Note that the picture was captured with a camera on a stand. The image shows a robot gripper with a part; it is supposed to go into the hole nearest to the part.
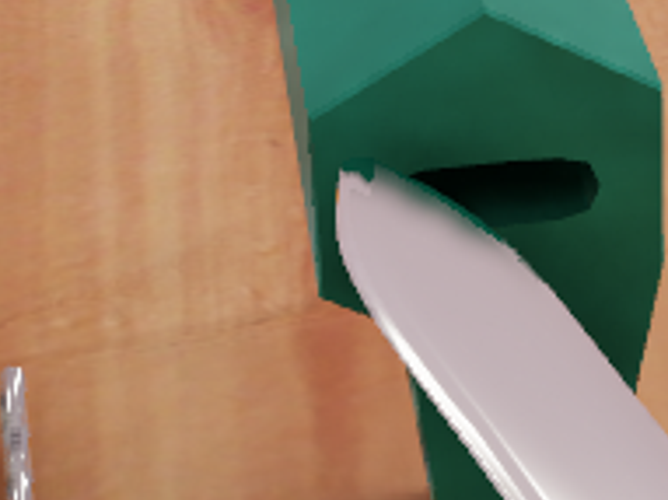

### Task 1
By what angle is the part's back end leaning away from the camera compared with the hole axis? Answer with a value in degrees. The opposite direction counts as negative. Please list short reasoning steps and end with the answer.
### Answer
Leading end at (355, 163)
30 mm back along its center line: (554, 425)
If it were straight, that would be at (400, 399)
The difference has a component of 77.9 px away from the camera
At about 14.58 px/mm, that's 77.9 / 14.58 = 5.3 mm
Its back end leans asin(5.3 / 30) = 10° that way, so its leading end points towards the camera
Final answer: 10
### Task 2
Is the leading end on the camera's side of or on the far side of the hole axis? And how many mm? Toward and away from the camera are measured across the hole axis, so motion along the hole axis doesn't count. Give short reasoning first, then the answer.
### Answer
Leading end at (355, 163), hole at (491, 195)
Gap along the axis ≈ 1.8 mm
Pushed straight in, it lands at (353, 151)
Its miss has a component of 74.7 px towards the camera
Scale that way ≈ 13.12 px/mm
Offset = 74.7 / 13.12 = 5.7 mm
Final answer: 5.7 mm to the camera's side
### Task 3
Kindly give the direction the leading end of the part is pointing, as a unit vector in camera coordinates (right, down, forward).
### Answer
[-0.50, -0.48, 0.72]
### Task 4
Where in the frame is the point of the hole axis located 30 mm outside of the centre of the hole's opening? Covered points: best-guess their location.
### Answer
(556, 428)
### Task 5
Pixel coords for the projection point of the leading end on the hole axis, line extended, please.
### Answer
(495, 207)
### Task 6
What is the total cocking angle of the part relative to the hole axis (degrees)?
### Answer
19
